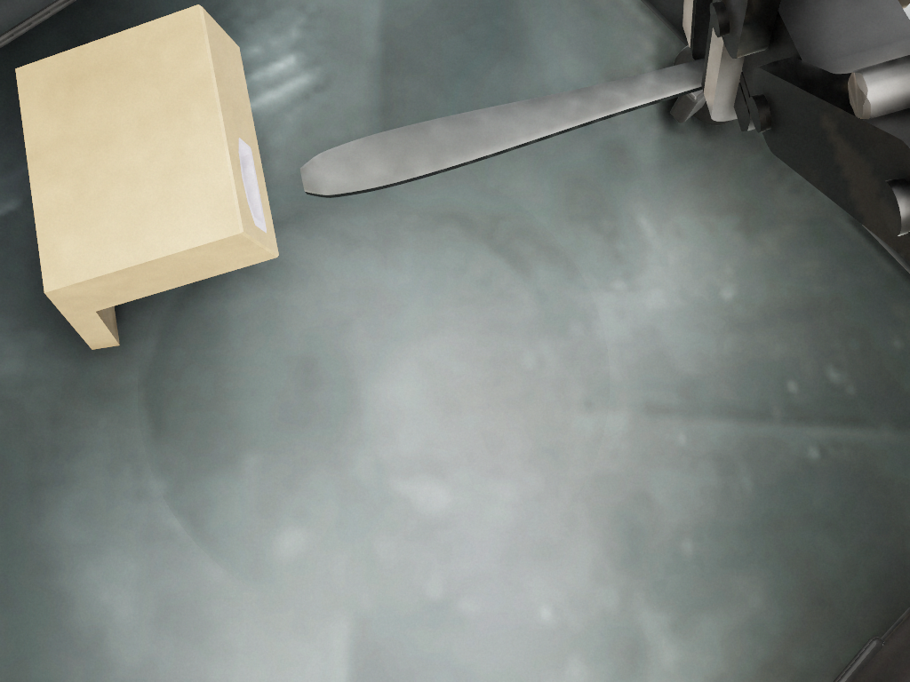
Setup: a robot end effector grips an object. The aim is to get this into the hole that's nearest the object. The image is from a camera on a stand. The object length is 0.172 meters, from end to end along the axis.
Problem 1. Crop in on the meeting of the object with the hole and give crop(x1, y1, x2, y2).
crop(160, 20, 500, 360)
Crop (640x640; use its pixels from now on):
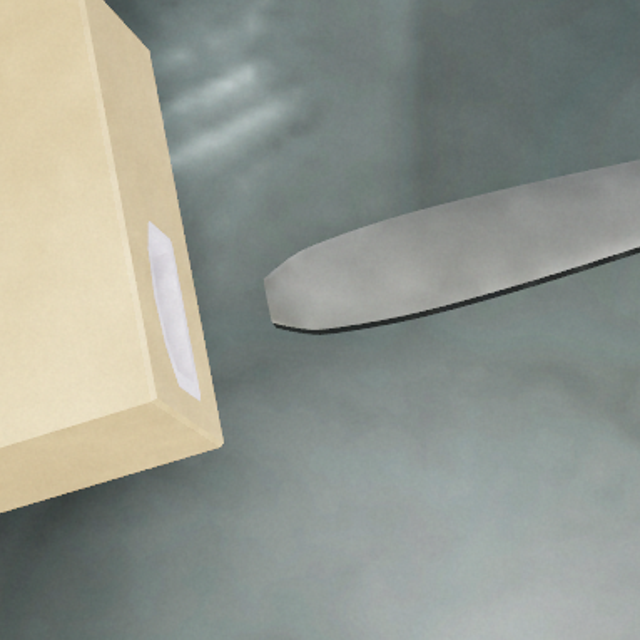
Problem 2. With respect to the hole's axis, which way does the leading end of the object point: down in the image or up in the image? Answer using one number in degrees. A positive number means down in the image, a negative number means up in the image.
-2
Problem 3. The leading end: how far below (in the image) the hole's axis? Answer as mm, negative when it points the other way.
2
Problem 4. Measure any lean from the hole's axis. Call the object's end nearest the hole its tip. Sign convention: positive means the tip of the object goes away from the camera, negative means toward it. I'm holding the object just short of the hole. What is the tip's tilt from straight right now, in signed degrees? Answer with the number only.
-4
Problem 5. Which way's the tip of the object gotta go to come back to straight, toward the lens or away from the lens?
Away
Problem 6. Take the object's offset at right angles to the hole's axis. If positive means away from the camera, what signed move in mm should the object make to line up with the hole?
-4 mm
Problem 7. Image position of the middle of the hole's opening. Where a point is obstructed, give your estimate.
(170, 307)
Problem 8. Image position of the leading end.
(269, 302)
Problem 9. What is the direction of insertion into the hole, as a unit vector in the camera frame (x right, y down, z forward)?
[-0.95, 0.26, 0.17]
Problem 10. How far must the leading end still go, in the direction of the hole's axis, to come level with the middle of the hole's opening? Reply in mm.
9 mm
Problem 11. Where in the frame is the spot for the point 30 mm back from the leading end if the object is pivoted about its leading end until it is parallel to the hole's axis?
(543, 217)
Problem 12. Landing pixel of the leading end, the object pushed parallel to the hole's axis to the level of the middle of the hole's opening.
(189, 327)
